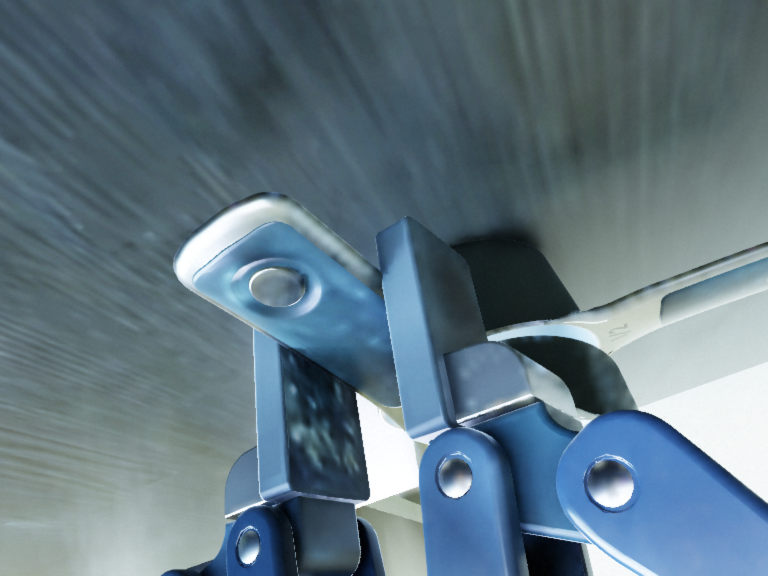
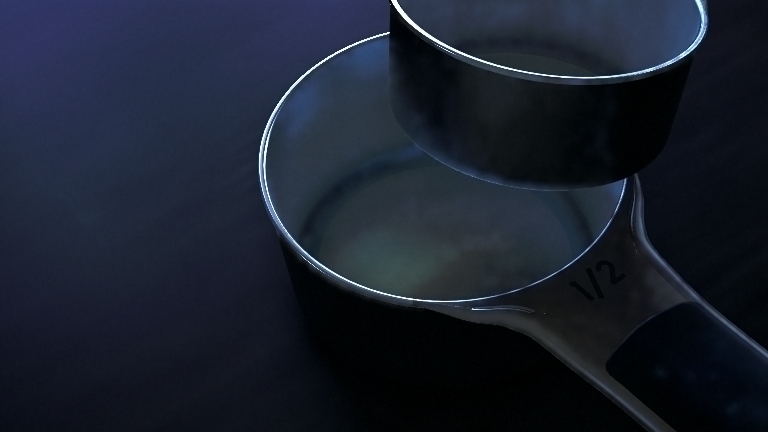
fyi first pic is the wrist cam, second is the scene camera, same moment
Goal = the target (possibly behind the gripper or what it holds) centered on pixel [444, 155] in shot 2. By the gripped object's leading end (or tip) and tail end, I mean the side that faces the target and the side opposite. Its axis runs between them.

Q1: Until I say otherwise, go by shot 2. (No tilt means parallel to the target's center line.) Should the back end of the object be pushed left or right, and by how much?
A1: Left, 6°
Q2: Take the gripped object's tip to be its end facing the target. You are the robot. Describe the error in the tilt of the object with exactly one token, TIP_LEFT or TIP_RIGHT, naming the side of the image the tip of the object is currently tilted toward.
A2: TIP_LEFT
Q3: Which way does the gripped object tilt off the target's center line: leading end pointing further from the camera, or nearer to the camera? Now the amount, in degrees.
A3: nearer, 15 degrees
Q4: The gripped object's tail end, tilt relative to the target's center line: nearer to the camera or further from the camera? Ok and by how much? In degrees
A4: further, 15 degrees
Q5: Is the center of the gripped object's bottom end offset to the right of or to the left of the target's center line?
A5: right
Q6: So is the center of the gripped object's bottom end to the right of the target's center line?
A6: yes
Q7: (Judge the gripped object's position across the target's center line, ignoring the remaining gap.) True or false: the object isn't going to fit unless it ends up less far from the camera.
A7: True
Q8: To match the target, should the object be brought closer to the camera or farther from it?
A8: Closer
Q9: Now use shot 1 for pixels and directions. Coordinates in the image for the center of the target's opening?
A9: [490, 385]
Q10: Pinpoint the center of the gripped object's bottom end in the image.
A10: [520, 391]
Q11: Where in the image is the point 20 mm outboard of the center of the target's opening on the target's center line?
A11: [513, 446]
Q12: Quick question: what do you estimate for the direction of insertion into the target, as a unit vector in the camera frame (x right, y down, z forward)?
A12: [-0.24, -0.81, 0.54]
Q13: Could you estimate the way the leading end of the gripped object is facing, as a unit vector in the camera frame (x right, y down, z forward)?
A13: [-0.02, -0.72, 0.70]
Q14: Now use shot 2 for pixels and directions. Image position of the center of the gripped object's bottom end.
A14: [527, 114]
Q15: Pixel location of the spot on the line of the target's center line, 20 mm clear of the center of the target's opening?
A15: [444, 84]
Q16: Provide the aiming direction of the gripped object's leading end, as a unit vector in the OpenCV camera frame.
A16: [-0.09, 0.81, 0.58]
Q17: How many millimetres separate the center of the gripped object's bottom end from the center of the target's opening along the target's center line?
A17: 10.0 mm
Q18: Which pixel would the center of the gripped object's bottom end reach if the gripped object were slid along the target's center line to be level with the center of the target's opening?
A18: [525, 149]
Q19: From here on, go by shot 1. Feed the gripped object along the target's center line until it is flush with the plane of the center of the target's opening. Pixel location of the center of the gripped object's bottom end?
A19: [508, 361]
